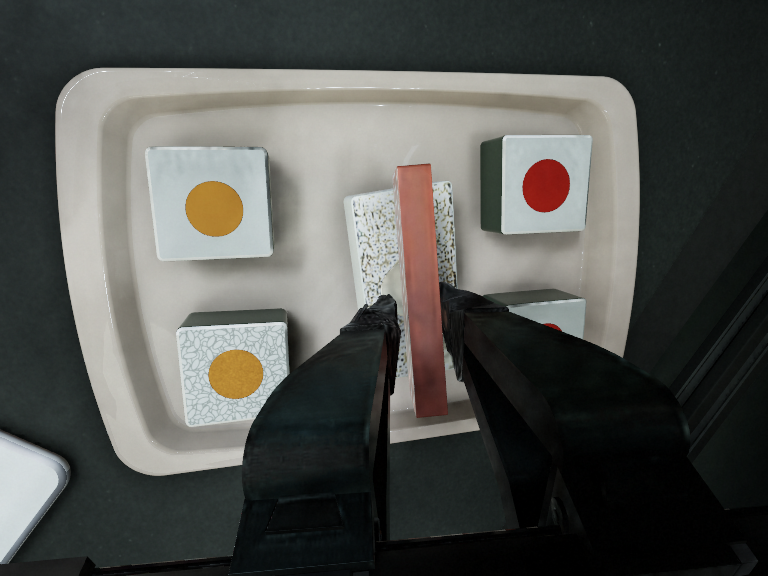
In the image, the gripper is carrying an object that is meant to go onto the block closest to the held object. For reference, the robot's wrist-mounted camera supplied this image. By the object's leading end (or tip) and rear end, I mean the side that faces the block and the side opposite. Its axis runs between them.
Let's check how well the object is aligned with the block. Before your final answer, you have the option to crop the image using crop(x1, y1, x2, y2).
crop(230, 80, 670, 520)
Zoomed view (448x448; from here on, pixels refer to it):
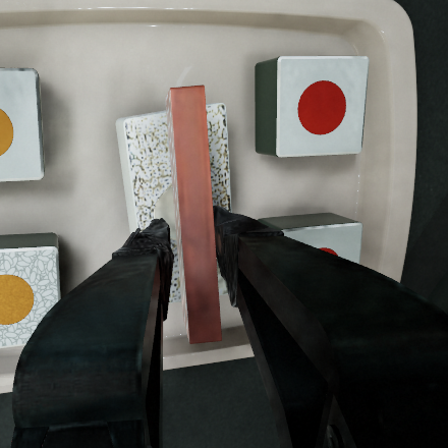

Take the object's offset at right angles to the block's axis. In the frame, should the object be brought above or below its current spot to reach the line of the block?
Below

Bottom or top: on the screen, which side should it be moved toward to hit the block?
bottom

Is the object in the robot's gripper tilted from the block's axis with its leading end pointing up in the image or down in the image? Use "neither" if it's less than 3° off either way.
down

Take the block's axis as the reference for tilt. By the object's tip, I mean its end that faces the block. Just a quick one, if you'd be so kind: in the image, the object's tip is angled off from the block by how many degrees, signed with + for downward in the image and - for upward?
+4°

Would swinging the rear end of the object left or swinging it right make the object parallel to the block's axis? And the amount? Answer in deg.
11° right

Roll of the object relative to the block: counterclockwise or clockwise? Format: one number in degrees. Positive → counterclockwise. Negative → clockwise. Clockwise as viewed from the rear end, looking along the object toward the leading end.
-1

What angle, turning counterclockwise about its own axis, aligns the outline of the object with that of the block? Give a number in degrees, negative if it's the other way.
1

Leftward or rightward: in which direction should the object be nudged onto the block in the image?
Rightward

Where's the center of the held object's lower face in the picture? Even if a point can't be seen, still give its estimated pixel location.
(188, 209)

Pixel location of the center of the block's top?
(184, 209)

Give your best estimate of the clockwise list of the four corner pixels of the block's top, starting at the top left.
(122, 113), (227, 103), (237, 292), (142, 309)

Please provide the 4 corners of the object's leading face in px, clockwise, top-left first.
(165, 97), (194, 94), (210, 314), (182, 317)

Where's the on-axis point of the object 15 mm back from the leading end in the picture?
(193, 215)

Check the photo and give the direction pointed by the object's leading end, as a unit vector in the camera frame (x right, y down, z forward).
[-0.03, -0.13, 0.99]

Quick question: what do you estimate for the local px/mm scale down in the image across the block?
2.7

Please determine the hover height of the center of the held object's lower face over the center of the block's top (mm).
10

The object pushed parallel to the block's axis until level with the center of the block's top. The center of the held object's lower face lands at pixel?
(180, 204)
